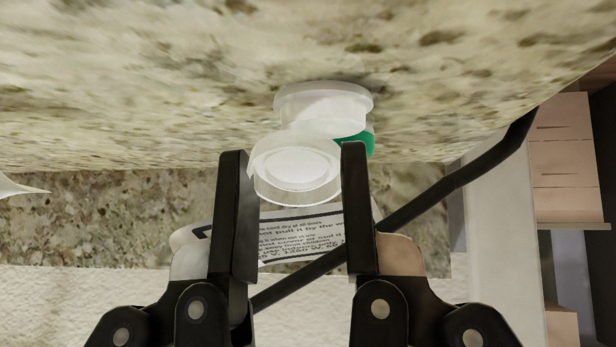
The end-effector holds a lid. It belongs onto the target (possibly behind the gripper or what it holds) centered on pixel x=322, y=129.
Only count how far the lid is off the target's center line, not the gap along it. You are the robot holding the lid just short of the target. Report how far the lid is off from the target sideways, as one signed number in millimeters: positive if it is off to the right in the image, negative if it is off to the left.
-8.3 mm
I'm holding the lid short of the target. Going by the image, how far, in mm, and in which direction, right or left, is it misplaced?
8.3 mm, left
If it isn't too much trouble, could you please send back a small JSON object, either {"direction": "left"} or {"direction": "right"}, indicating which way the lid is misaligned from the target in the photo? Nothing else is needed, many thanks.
{"direction": "left"}
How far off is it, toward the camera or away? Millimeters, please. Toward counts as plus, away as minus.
-3.5 mm
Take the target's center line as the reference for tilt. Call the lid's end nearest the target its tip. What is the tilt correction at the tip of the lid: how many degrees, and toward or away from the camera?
28° toward the camera
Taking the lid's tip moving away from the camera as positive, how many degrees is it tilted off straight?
28°
